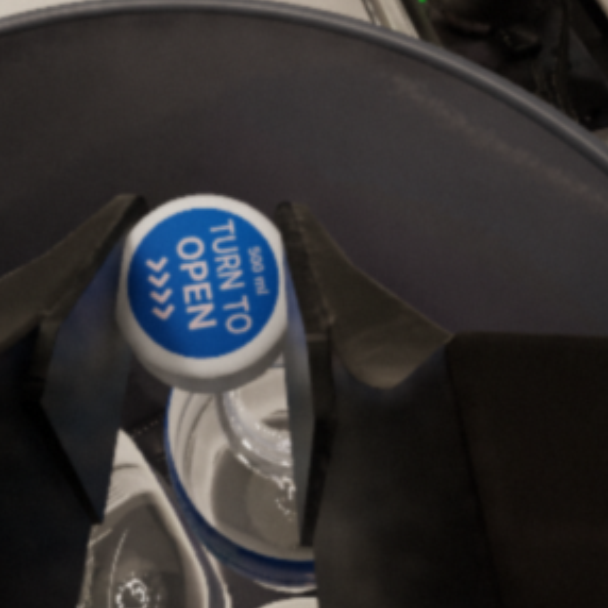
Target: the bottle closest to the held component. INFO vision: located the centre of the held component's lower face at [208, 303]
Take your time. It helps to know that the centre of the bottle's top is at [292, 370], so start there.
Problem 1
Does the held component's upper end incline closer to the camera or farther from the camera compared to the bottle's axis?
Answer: closer
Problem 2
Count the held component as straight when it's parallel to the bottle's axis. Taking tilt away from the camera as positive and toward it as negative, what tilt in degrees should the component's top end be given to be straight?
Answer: +7°
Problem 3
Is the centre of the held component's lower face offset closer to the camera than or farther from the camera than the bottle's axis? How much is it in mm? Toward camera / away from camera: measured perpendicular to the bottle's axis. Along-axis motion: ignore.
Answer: 10.9 mm farther
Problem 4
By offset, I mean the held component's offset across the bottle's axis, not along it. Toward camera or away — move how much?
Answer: 10.9 mm toward the camera.
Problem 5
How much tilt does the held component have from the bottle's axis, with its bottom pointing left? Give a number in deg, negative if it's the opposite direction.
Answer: 1
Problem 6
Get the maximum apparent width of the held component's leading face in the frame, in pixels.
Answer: 175
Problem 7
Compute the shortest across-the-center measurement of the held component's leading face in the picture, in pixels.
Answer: 171
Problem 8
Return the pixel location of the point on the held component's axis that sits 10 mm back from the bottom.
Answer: [205, 289]
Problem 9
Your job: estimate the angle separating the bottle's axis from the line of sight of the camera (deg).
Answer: 14
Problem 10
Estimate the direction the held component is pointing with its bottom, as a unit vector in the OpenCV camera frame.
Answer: [0.04, 0.43, 0.90]
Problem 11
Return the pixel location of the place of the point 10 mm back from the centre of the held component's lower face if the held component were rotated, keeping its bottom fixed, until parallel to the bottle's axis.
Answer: [203, 283]
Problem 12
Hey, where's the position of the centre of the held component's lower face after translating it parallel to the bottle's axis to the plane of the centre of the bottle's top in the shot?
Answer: [213, 322]
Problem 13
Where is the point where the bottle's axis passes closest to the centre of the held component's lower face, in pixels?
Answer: [292, 352]
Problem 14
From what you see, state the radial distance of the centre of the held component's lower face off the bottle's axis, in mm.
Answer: 17.3
